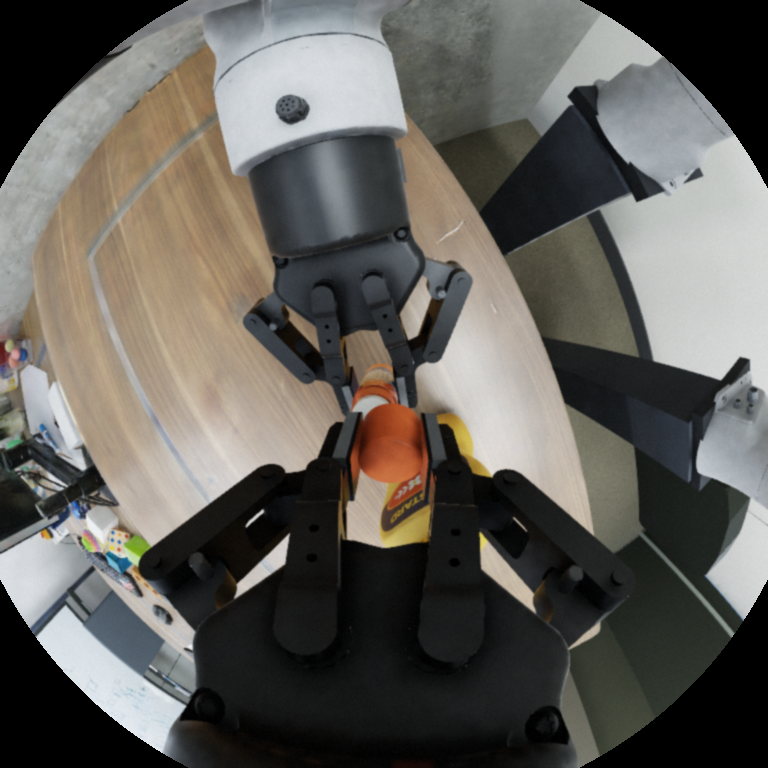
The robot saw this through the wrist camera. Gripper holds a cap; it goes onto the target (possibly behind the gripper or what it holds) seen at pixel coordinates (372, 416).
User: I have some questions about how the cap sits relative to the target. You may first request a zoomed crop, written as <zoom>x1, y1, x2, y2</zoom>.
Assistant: <zoom>310, 360, 470, 520</zoom>
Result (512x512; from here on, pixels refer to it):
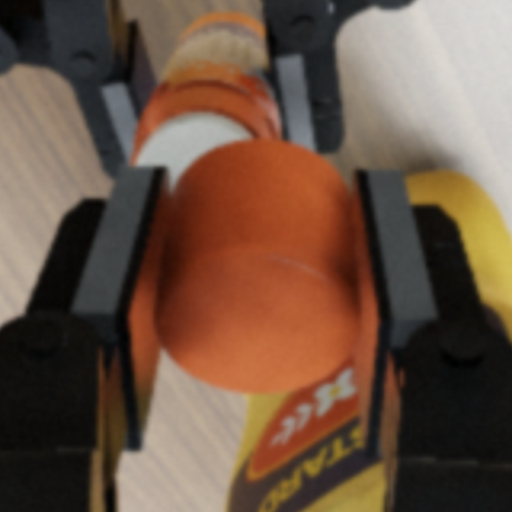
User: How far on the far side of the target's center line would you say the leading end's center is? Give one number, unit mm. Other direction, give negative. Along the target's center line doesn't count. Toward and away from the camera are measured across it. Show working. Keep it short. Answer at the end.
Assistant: Leading end at (260, 214), target at (199, 180)
Gap along the axis ≈ 19.5 mm
Pushed straight on, it lands at (263, 172)
Its miss has a component of 18.4 px to the near side
Scale that way ≈ 5.57 px/mm
Offset = 18.4 / 5.57 = 3.3 mm
Final answer: -3.3
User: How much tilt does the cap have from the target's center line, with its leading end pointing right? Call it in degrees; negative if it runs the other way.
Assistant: -3
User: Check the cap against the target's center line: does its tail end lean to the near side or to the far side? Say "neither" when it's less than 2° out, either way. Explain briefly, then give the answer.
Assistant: Leading end at (260, 214)
20 mm back along its center line: (258, 306)
If it were straight, that would be at (257, 269)
The difference has a component of 38.9 px to the far side
At about 6.84 px/mm, that's 38.9 / 6.84 = 5.7 mm
Its tail end leans asin(5.7 / 20) = 17° that way, so its leading end points to the near side
Final answer: far side
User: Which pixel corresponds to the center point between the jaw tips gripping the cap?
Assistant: (260, 247)
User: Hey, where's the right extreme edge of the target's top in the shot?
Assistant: (265, 191)
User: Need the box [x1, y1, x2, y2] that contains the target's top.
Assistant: [133, 116, 265, 241]
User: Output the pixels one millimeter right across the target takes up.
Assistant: 5.9
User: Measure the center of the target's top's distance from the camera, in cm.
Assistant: 16.2 cm
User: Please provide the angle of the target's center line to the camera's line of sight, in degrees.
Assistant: 20
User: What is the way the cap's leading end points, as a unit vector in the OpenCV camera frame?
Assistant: [0.04, -0.50, 0.87]
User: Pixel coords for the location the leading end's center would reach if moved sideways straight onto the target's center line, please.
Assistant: (188, 223)
